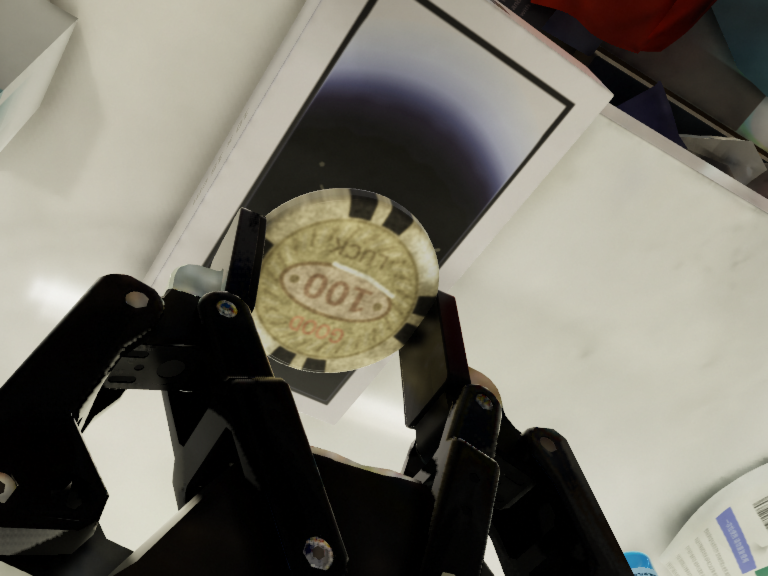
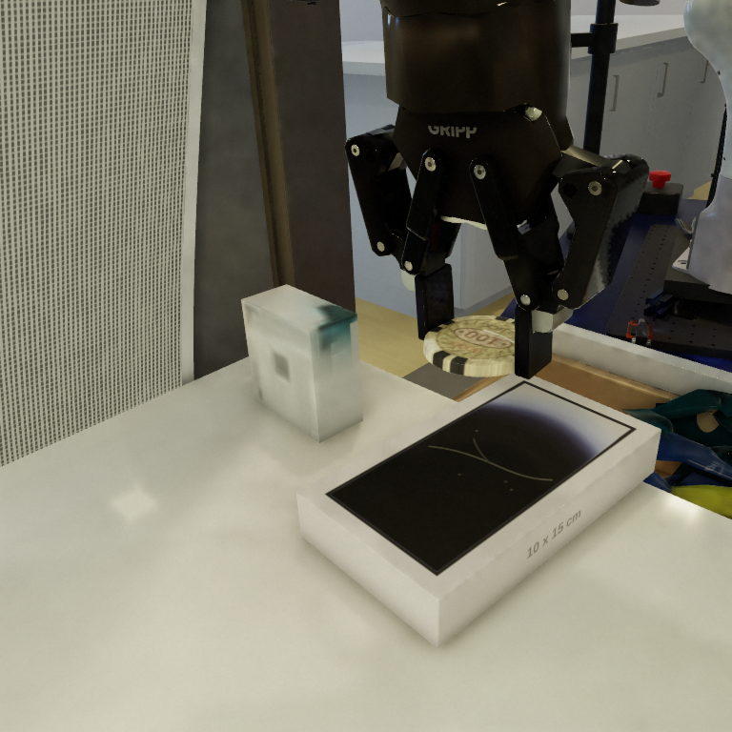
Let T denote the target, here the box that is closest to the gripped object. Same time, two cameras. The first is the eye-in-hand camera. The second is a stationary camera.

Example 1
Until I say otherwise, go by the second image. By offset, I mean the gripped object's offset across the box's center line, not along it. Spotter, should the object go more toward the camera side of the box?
Yes
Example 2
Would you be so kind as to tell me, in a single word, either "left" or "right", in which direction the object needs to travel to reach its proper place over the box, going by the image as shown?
right
